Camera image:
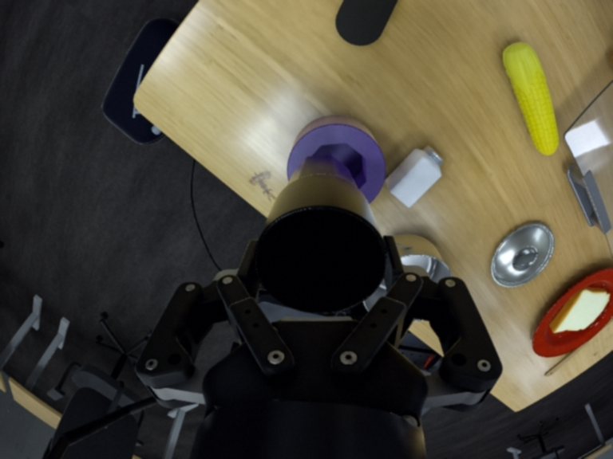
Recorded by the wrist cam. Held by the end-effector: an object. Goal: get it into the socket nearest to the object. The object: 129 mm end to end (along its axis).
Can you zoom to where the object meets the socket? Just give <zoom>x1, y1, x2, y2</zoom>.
<zoom>220, 80, 470, 330</zoom>
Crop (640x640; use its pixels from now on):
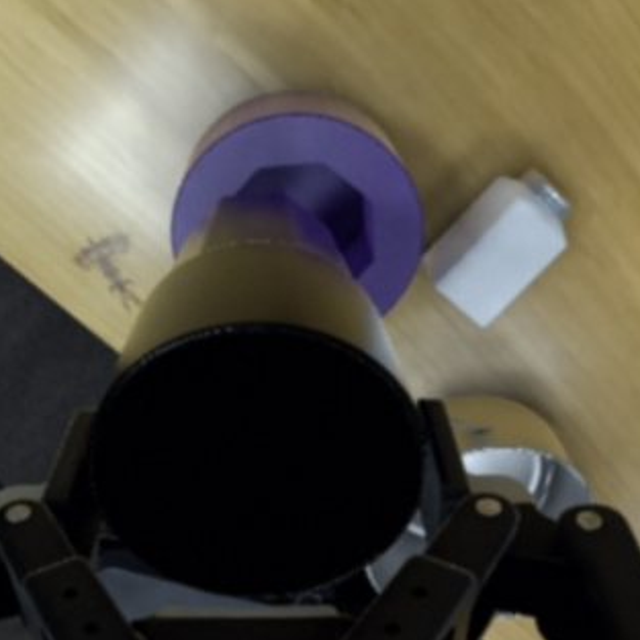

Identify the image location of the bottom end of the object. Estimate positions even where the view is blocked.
(258, 259)

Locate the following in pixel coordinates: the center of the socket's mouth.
(297, 237)

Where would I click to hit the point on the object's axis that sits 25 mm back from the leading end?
(258, 286)

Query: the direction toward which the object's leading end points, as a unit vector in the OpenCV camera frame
[0.04, -0.51, 0.86]

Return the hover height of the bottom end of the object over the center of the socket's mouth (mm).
31.8 mm

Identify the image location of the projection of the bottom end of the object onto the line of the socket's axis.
(300, 268)

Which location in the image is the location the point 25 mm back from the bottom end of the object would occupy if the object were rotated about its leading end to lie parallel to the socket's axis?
(258, 287)

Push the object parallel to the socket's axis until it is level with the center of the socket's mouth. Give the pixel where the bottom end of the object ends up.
(259, 228)

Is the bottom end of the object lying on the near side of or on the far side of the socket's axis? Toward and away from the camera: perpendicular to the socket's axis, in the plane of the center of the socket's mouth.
near side

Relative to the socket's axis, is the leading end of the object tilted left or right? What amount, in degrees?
left, 0.6°

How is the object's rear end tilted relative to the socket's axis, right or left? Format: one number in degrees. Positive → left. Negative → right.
-0.6
